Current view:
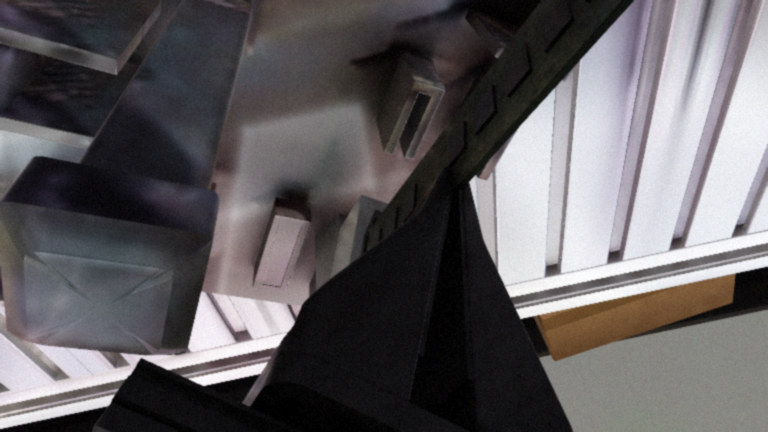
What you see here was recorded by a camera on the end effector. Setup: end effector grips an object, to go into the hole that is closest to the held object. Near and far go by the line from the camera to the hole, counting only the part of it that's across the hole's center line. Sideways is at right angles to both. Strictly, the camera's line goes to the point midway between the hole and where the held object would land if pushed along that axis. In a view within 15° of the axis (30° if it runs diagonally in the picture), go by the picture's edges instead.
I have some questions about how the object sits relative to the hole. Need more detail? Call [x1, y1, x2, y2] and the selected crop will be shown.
[140, 2, 570, 432]
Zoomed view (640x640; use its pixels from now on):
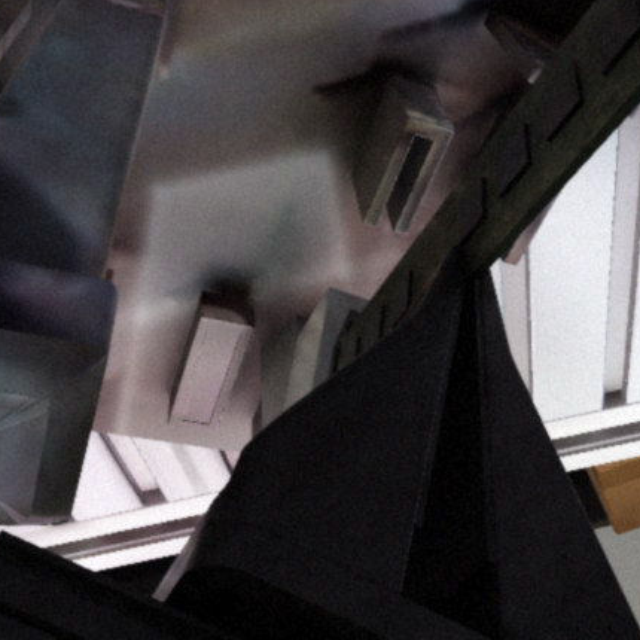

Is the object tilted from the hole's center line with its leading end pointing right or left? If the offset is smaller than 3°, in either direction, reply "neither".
neither

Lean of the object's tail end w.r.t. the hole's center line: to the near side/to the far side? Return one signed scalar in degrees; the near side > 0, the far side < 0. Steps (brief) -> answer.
Leading end at [337, 386]
50 mm back along its center line: [430, 272]
If it were straight, that would be at [422, 279]
The difference has a component of 11.1 px to the far side
At about 3.38 px/mm, that's 11.1 / 3.38 = 3.3 mm
Its tail end leans asin(3.3 / 50) = 4° that way, so its leading end points to the near side
So: -4

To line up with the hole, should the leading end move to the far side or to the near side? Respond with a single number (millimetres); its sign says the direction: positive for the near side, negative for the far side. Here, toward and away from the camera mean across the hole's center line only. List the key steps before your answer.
Leading end at [337, 386], hole at [348, 375]
Gap along the axis ≈ 10.6 mm
Pushed straight in, it lands at [324, 403]
Its miss has a component of 37.5 px to the near side
Scale that way ≈ 3.01 px/mm
Offset = 37.5 / 3.01 = 12.5 mm
So: -12.5

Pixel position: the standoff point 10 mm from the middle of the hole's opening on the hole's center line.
[361, 358]

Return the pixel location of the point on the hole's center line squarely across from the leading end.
[362, 357]
